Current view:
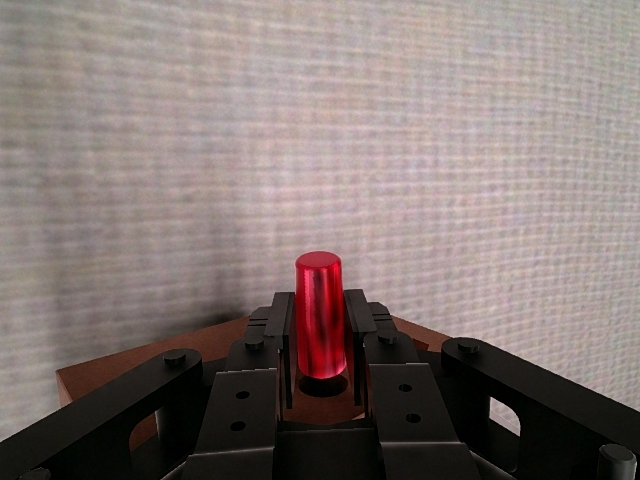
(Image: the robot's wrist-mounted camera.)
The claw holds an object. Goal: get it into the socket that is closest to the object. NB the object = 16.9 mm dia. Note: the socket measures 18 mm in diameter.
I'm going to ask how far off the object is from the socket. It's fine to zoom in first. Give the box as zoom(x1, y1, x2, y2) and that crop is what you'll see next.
zoom(230, 220, 450, 440)
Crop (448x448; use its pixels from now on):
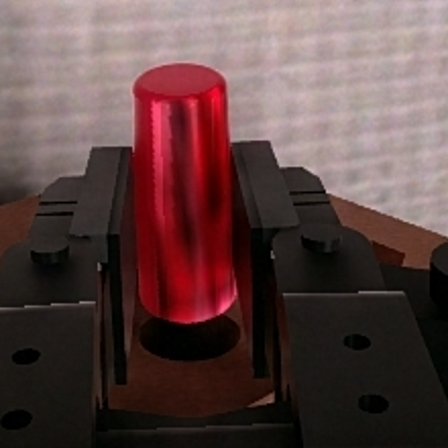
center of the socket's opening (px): (189, 333)
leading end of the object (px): (187, 292)
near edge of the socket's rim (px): (190, 361)
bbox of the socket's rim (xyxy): [138, 308, 240, 361]
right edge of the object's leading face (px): (235, 290)
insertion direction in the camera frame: [0.02, 0.98, 0.21]
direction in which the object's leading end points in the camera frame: [0.03, 0.93, 0.37]
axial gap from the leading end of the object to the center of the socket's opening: 6.8 mm
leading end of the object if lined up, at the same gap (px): (188, 297)
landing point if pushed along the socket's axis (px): (188, 327)
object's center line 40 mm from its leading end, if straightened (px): (183, 71)

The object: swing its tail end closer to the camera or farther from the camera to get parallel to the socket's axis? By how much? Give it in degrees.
farther, 10°

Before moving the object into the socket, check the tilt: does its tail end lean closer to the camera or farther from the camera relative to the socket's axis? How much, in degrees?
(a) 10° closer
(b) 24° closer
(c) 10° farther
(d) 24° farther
a

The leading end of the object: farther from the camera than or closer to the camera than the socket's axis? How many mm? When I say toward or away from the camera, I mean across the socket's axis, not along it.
farther, 2.2 mm

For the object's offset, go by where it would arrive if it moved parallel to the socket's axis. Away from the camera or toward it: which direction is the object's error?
Away from the camera.
